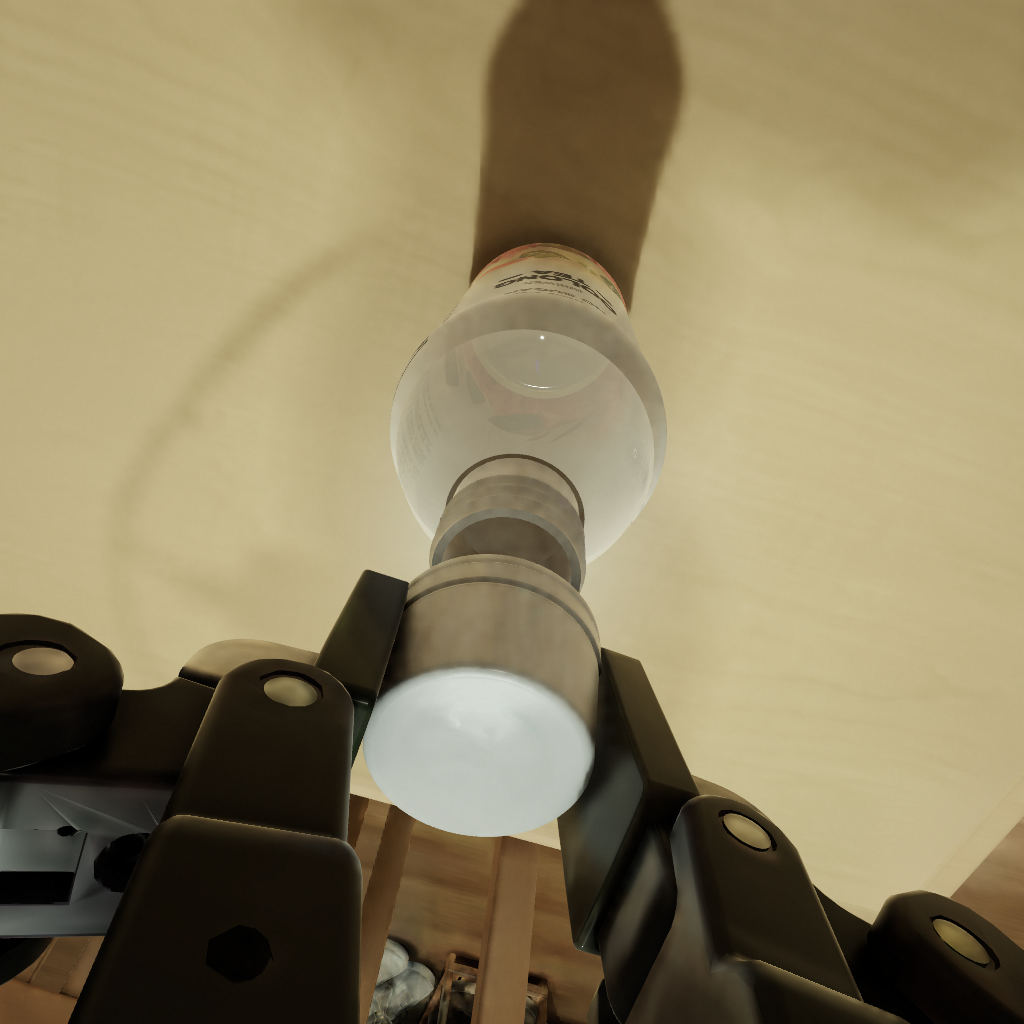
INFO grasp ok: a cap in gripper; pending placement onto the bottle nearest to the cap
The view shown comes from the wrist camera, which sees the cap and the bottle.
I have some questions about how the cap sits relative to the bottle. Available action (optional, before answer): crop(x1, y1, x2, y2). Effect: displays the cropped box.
crop(340, 450, 700, 810)
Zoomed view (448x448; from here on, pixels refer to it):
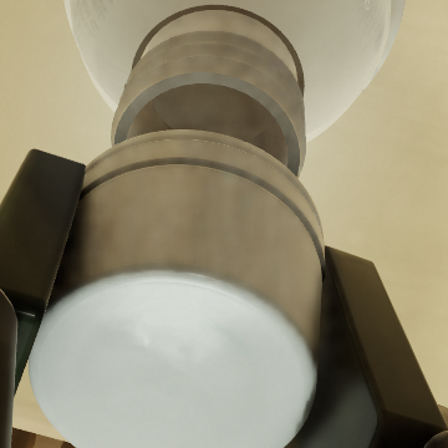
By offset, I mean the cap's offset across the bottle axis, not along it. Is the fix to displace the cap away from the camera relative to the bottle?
No
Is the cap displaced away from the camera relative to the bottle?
Yes
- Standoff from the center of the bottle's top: 12 mm
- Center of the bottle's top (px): (206, 156)
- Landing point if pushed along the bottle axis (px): (199, 186)
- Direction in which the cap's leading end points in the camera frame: [0.06, -0.45, 0.89]
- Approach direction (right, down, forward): [0.07, -0.44, 0.89]
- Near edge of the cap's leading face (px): (208, 129)
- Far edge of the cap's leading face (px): (174, 341)
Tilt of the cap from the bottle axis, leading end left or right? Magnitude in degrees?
1° left
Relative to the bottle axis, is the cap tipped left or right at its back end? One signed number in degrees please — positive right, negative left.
1
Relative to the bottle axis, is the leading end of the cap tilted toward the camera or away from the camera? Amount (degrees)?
1° toward
